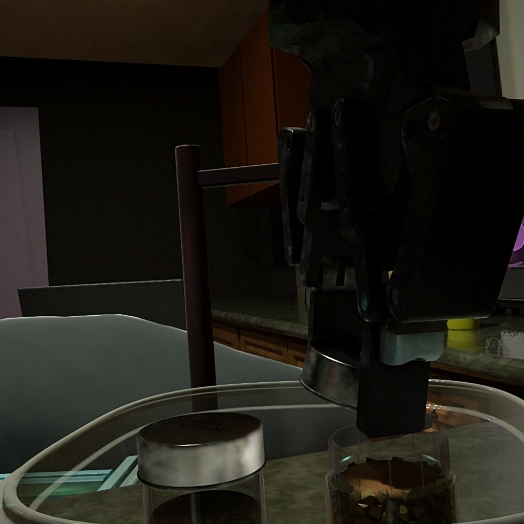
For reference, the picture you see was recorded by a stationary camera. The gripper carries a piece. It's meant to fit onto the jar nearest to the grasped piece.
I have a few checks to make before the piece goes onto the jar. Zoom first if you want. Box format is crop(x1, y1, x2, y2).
crop(234, 234, 524, 524)
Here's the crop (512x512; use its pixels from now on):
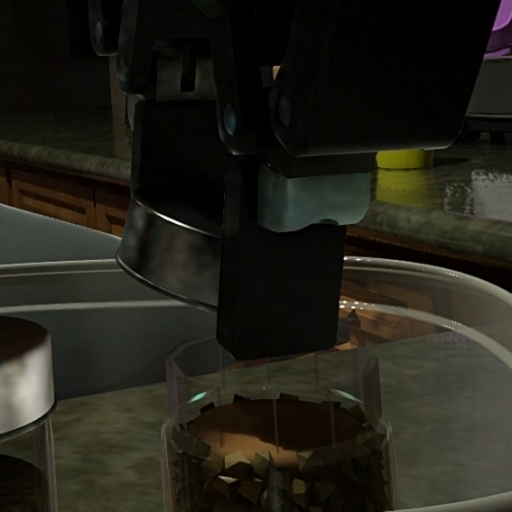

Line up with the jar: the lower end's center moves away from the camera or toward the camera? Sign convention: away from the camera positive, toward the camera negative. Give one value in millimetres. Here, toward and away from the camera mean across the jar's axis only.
-22.9

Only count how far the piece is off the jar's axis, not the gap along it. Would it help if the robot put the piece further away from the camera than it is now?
No

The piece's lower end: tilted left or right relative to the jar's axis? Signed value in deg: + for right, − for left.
-17

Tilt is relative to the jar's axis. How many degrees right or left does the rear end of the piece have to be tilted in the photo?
17° left.

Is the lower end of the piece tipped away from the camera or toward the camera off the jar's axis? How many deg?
4° away

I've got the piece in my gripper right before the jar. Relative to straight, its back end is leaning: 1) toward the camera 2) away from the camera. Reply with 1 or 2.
1
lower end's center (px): (221, 283)
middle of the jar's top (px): (269, 357)
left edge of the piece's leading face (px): (114, 255)
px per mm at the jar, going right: 5.6
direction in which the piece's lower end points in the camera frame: [-0.21, 0.97, 0.10]
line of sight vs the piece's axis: 74°
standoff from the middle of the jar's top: 8.7 mm
